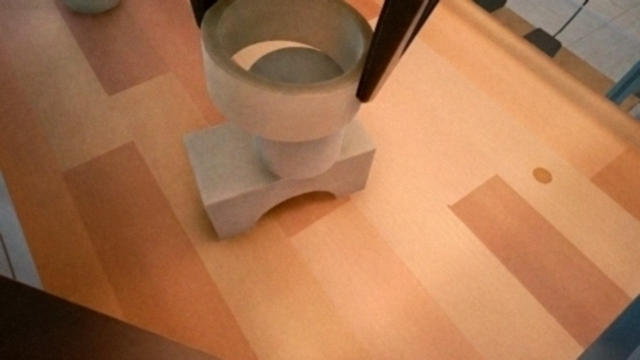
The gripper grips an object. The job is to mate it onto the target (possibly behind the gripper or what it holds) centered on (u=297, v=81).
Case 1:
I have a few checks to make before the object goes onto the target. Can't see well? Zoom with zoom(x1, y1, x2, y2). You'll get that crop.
zoom(110, 0, 370, 260)
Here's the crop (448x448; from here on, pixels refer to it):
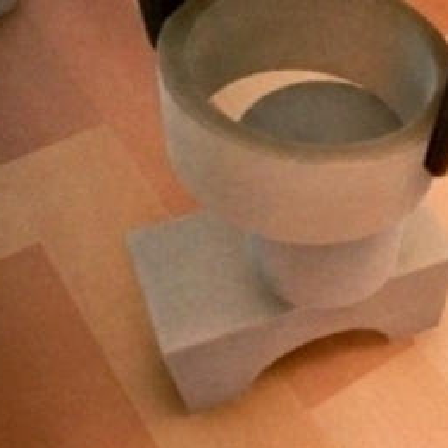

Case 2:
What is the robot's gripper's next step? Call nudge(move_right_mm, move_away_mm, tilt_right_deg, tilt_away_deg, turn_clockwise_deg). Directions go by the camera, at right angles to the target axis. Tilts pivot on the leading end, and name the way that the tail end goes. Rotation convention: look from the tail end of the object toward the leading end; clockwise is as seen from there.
nudge(2.7, 3.6, -6, -2, 0)
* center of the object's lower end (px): x=305, y=141
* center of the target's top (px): x=322, y=140
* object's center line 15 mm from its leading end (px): x=313, y=55
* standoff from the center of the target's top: 3.4 mm
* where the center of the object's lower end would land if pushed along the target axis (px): x=305, y=157
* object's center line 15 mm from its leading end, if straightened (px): x=301, y=57
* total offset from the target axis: 4.5 mm
